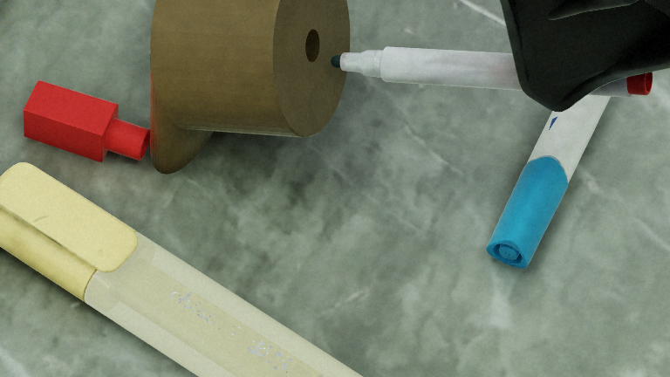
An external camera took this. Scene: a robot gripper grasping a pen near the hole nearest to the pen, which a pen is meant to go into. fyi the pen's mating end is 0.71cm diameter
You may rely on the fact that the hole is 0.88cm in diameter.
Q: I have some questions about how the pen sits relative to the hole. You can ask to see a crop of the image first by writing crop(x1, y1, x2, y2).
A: crop(250, 0, 440, 190)
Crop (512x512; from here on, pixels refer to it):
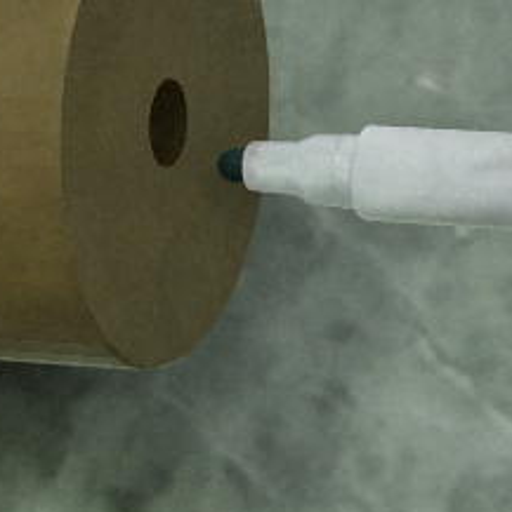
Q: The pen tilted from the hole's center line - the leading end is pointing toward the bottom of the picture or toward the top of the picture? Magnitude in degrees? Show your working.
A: Leading end at (218, 163)
20 mm back along its center line: (408, 175)
If it were straight, that would be at (406, 174)
The difference has a component of 0.4 px toward the bottom of the picture
At about 10.34 px/mm, that's 0.4 / 10.34 = 0.0 mm
Its rear end leans asin(0.0 / 20) = 0° that way
So: 0°
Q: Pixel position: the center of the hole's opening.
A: (168, 123)
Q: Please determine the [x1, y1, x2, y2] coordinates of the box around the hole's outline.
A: [149, 78, 187, 167]
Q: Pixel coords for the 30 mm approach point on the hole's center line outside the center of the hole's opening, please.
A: (450, 138)
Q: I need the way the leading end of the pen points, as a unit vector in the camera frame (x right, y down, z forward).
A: [-0.92, -0.07, 0.39]
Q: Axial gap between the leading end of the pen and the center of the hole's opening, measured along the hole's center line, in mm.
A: 5.9 mm
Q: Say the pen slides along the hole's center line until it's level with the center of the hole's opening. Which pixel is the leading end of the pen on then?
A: (163, 160)
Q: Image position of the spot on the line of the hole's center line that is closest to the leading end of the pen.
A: (222, 126)
